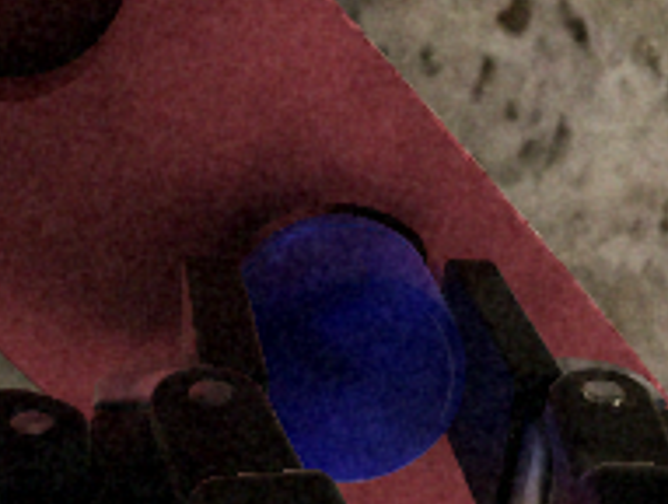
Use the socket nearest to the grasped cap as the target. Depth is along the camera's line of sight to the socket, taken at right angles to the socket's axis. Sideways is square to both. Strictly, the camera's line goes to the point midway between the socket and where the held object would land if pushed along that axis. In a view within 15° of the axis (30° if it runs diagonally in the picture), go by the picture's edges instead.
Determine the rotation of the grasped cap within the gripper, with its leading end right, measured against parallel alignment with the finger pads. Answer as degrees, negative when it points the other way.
0
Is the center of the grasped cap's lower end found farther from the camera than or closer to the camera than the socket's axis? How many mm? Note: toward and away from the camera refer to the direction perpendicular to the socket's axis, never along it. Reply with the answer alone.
1.8 mm closer
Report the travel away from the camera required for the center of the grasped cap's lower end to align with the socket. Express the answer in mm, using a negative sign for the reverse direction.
1.8
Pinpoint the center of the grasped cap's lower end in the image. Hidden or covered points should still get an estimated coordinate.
[329, 314]
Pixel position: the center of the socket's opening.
[331, 315]
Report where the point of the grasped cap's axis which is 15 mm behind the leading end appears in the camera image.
[346, 362]
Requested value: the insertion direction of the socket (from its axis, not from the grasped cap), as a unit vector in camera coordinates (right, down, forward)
[0.01, -0.32, 0.95]
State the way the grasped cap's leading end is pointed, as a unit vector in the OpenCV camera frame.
[-0.01, -0.33, 0.94]
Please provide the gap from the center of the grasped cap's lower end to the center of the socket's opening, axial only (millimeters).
3.0
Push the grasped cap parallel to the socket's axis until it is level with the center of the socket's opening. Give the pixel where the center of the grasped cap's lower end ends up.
[326, 305]
